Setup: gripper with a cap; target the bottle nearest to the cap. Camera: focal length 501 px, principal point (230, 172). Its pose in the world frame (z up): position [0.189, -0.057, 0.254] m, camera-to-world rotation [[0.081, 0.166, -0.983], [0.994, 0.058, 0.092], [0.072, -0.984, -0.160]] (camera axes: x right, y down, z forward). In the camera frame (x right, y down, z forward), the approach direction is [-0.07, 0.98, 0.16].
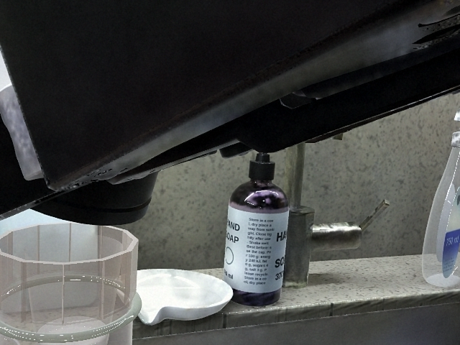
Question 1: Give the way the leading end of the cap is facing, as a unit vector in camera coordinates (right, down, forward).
[-0.37, 0.90, 0.25]

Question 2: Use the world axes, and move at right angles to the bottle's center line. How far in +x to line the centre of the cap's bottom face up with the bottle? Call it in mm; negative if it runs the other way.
1

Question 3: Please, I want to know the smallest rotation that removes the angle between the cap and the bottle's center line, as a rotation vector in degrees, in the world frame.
[17, -8, 0]

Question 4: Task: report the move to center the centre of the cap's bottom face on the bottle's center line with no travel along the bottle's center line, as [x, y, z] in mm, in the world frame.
[0.6, 0.0, 0.0]

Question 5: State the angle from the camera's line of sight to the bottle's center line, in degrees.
72.6

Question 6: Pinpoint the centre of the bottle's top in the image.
(67, 240)

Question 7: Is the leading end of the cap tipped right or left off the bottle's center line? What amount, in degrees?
14.6 degrees left

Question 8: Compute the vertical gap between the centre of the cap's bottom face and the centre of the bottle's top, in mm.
14

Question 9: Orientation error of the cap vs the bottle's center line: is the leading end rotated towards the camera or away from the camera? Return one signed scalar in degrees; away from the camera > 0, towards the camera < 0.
11.4

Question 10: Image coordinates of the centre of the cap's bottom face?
(69, 185)

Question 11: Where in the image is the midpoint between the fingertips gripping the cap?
(36, 167)

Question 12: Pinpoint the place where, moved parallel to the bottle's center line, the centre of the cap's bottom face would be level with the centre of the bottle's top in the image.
(68, 239)
